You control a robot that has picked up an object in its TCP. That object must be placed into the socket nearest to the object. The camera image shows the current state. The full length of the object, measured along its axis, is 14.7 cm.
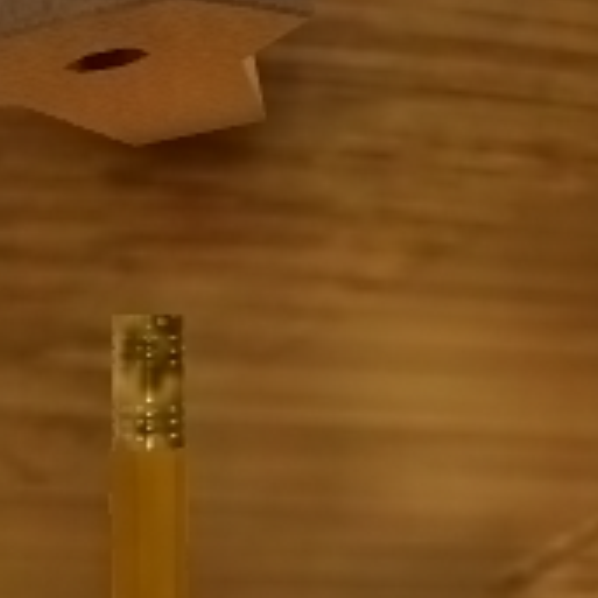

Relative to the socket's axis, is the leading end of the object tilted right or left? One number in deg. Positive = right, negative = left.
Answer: 10
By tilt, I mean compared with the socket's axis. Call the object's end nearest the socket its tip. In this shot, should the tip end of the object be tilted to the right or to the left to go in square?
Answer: It should be tilted to the left.
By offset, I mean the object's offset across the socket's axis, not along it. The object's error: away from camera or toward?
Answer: Away from the camera.
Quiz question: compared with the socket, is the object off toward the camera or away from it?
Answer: Away from it
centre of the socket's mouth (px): (106, 60)
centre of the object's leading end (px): (149, 315)
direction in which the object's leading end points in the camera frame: [-0.01, -1.00, -0.09]
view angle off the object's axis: 88 degrees
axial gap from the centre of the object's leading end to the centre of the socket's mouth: 2.58 cm
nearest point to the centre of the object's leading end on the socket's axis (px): (154, 315)
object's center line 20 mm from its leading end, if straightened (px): (183, 506)
